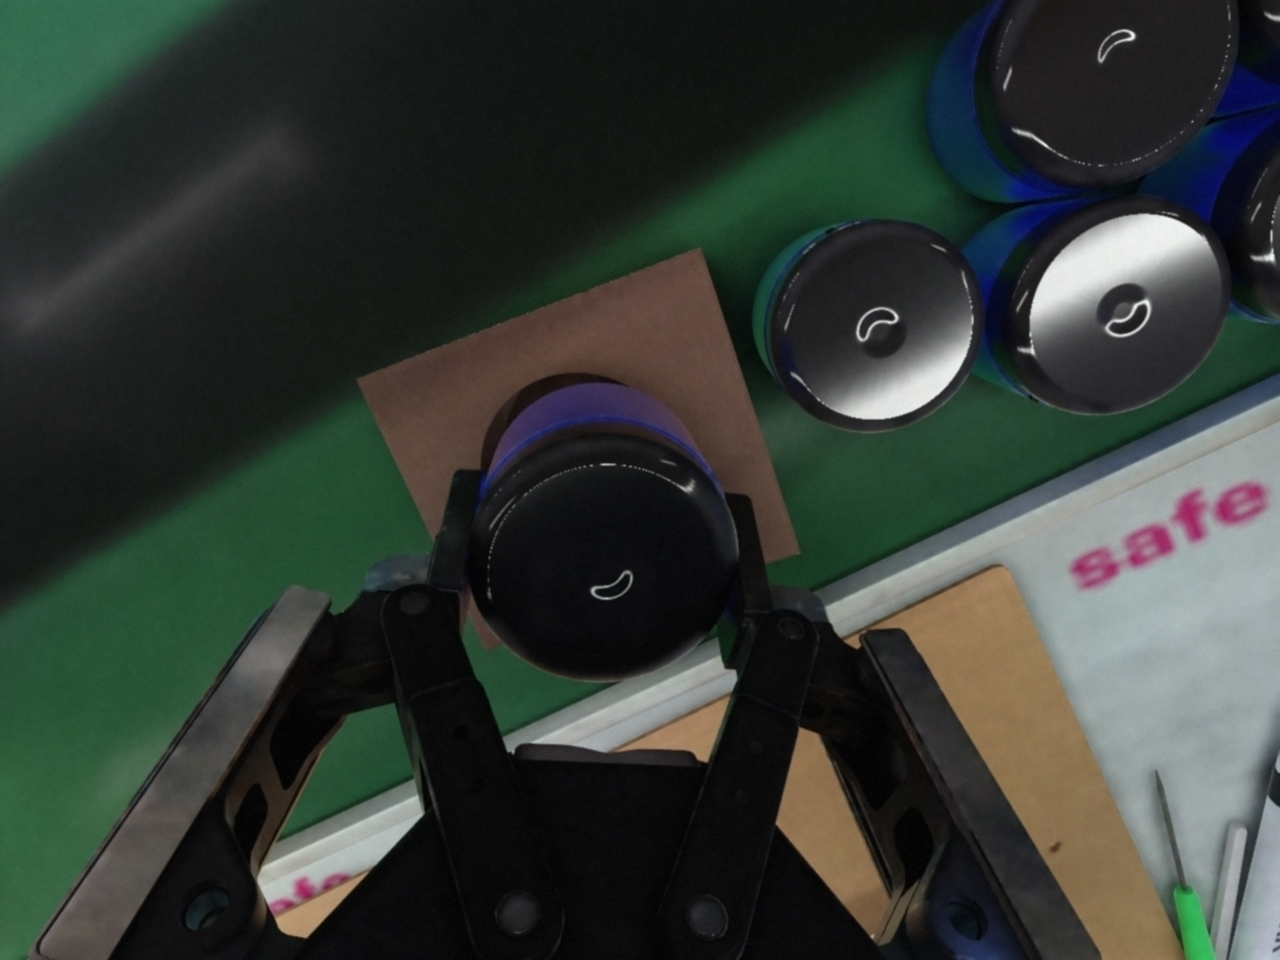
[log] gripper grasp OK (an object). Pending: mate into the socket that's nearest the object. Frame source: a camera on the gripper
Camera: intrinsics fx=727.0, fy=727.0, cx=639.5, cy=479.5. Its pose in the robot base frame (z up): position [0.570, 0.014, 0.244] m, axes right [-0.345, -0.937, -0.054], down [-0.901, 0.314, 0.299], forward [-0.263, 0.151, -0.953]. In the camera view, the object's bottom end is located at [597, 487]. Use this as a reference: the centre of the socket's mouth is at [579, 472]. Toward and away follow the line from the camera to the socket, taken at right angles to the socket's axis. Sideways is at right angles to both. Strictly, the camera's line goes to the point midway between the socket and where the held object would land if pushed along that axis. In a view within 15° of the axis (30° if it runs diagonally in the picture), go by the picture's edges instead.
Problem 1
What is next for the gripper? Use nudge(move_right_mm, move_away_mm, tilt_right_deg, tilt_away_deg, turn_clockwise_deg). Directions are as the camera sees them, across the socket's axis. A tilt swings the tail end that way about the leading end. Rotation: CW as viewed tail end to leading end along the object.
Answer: nudge(-6.4, 3.2, -8, 1, 0)
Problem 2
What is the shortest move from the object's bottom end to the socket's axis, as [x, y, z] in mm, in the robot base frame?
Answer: [1.9, 6.9, 0.0]
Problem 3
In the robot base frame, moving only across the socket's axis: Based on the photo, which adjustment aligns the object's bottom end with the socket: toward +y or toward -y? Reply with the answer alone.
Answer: +y
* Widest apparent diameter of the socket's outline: 202 px
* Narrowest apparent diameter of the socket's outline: 189 px
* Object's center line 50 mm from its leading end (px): [605, 566]
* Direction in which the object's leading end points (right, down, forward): [-0.09, -0.33, 0.94]
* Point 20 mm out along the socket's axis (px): [570, 494]
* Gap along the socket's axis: 15 mm
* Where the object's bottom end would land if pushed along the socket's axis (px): [603, 471]
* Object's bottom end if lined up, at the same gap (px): [572, 488]
